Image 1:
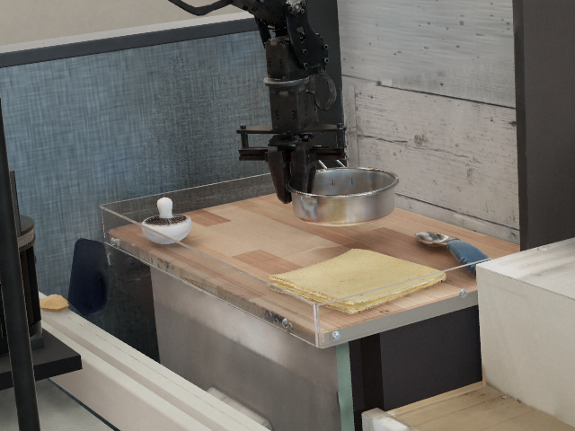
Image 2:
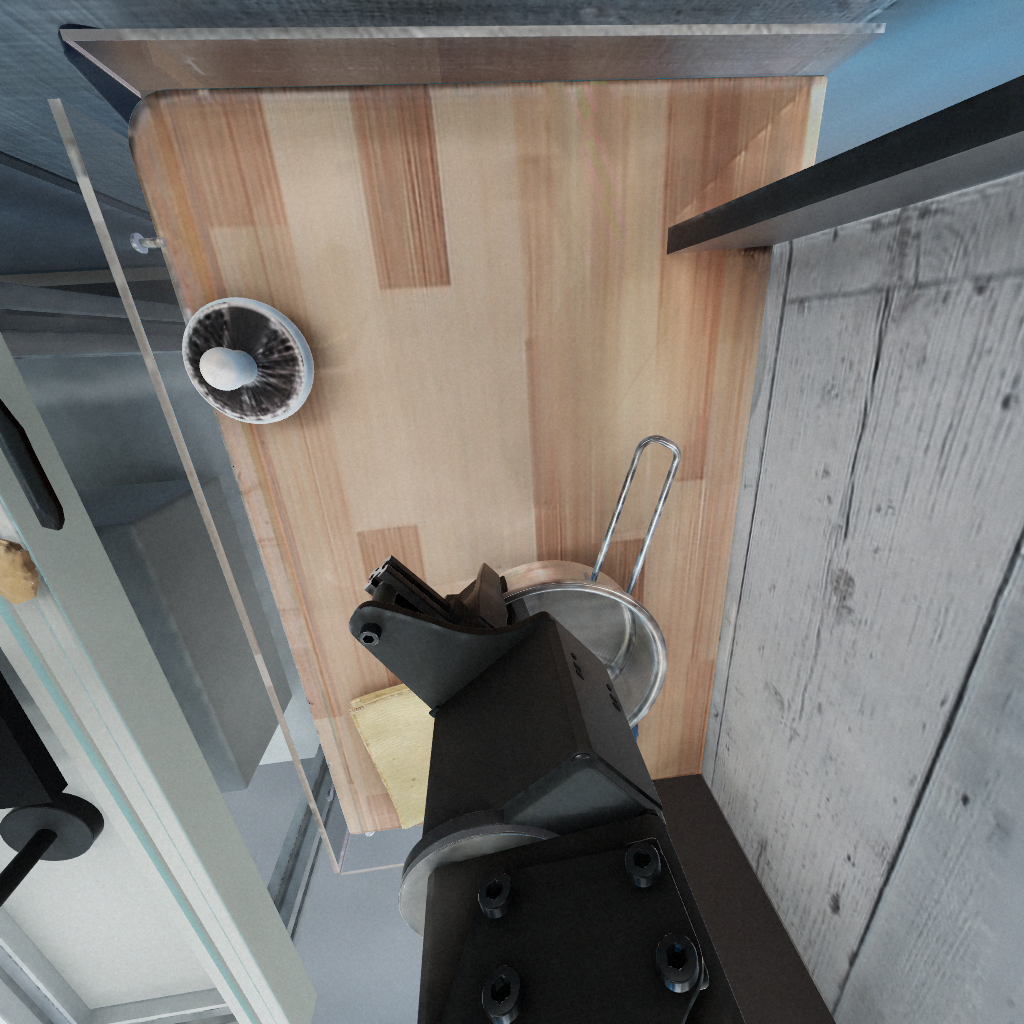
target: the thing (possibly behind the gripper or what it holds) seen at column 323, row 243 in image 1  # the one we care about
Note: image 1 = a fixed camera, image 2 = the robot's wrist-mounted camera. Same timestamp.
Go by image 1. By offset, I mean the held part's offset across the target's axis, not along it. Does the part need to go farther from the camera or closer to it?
Farther from the camera, by 21 mm.
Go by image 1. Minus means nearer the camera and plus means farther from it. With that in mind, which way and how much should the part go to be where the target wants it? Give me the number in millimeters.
+21 mm
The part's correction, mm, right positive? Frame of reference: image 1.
-20 mm
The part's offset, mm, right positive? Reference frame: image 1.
20 mm
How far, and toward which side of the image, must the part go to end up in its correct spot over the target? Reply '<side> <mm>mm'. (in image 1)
left 20mm
